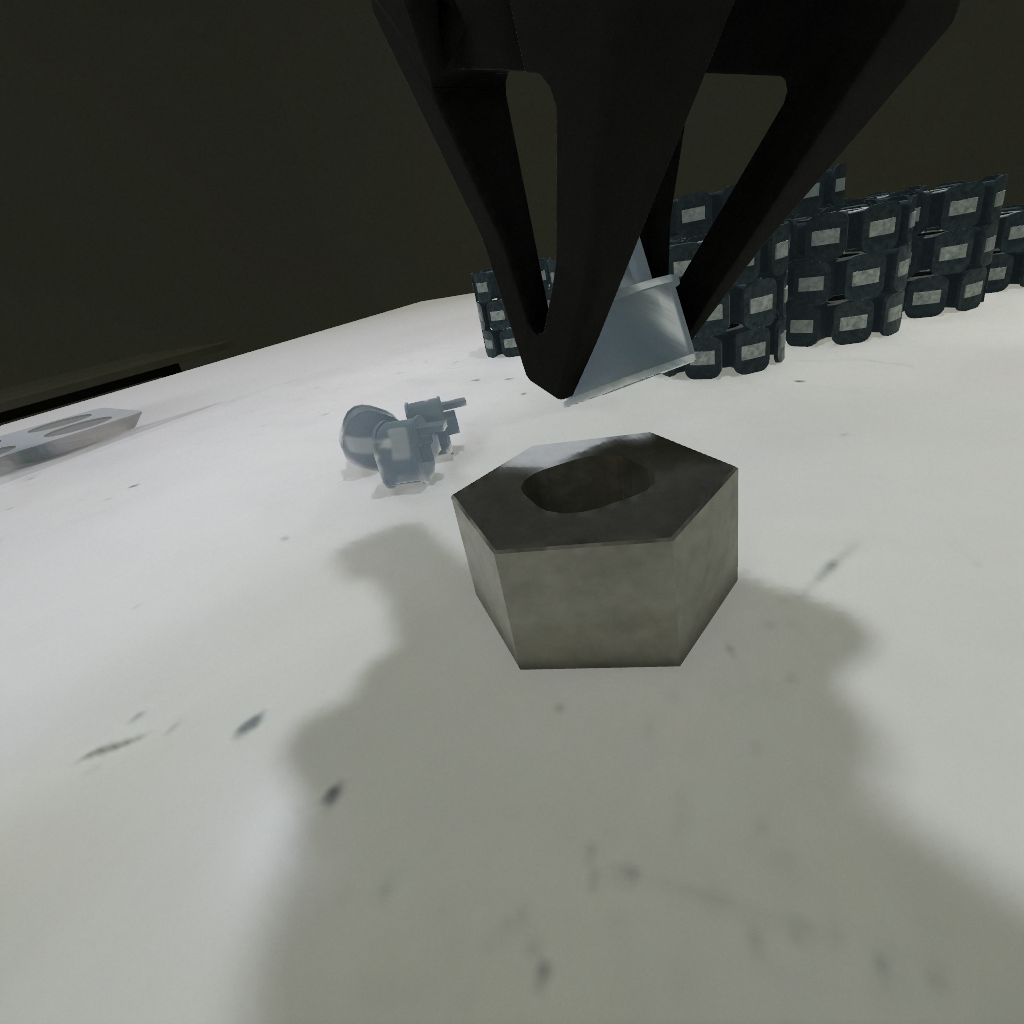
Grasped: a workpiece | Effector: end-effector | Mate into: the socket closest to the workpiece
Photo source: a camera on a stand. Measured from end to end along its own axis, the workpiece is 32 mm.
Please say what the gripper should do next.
Tilt the workpiece's rear end 12° right and 16° toward the camera, pivoting on its bottom. Move the workpiece 14 mm left and 2 mm away from the camera. Then slide it straight in.

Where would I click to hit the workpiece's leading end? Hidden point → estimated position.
(630, 385)

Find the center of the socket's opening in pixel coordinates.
(585, 481)

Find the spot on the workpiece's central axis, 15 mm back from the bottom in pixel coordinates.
(611, 324)

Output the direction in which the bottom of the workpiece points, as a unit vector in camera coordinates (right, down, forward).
[0.33, 0.93, 0.14]

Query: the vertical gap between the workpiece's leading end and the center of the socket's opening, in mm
25 mm

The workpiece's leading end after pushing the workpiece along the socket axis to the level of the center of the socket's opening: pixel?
(638, 477)

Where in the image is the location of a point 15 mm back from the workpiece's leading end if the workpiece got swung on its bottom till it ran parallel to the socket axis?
(625, 321)

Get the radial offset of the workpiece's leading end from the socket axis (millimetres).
14 mm
